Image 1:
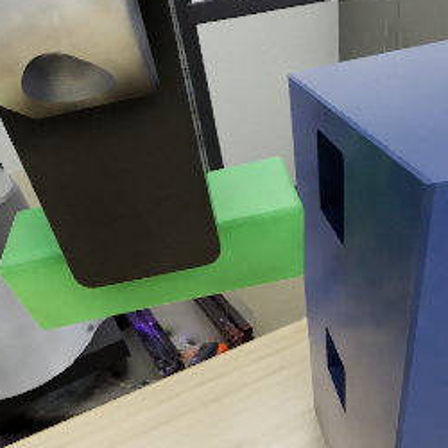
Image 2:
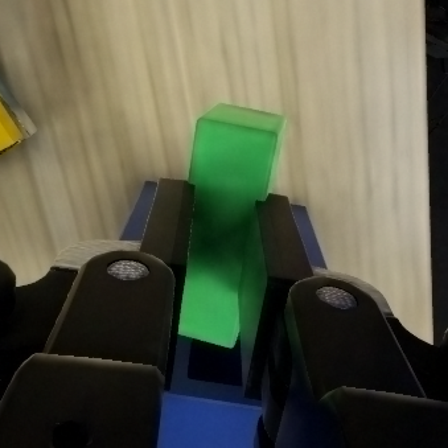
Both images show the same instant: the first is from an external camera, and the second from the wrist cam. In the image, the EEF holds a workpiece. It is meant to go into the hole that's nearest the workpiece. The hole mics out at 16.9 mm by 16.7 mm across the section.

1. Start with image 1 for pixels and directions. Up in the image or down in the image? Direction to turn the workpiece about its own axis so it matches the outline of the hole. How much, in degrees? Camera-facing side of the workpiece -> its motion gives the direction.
13 degrees up

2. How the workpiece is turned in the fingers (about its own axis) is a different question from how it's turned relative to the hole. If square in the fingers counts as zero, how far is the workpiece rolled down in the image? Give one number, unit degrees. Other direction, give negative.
14

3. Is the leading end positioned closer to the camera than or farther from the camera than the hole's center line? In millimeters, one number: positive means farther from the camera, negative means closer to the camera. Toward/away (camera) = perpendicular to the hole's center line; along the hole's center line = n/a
-4.4

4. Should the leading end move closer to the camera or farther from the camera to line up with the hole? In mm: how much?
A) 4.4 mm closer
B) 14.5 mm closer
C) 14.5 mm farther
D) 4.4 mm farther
D

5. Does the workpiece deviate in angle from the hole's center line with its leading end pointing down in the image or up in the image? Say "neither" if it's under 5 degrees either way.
neither

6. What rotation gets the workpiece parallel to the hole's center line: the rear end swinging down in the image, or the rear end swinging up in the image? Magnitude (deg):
0 degrees

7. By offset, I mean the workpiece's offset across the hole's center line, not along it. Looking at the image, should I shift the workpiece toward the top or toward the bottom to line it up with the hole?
Shift it toward the top of the image.

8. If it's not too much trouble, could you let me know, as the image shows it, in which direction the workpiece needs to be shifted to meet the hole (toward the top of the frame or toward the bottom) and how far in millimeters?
Toward the top of the frame, 4.1 mm

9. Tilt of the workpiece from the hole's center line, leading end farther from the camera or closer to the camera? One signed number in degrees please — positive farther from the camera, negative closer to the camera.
0
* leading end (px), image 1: [294, 216]
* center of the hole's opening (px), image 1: [330, 185]
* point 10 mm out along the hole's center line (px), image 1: [276, 196]
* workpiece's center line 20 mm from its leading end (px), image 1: [183, 238]
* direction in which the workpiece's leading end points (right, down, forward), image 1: [0.98, -0.19, -0.03]
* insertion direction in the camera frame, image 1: [0.98, -0.19, -0.03]
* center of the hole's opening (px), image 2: [225, 359]
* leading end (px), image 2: [206, 322]
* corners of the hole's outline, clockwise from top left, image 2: [191, 332], [259, 342], [263, 390], [186, 378]
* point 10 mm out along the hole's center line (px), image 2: [232, 323]
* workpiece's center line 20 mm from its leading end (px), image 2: [220, 245]
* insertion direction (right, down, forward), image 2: [-0.16, 0.93, 0.34]
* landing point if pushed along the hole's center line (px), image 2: [201, 350]
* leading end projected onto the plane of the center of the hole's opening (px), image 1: [339, 207]
